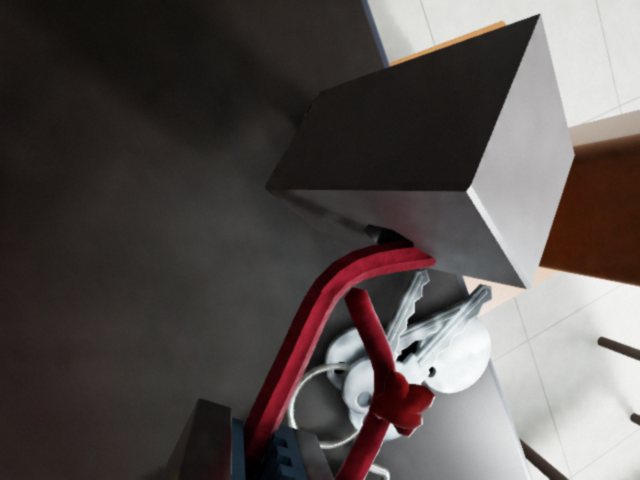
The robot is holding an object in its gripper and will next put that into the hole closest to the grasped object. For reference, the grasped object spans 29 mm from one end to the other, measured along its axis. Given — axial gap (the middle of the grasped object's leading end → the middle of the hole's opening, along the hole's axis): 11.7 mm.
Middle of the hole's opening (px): (389, 239)
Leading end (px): (329, 279)
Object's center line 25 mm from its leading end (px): (264, 416)
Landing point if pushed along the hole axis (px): (356, 223)
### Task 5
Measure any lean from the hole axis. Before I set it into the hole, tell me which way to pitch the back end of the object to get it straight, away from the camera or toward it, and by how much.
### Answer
Toward the camera by 5.5°
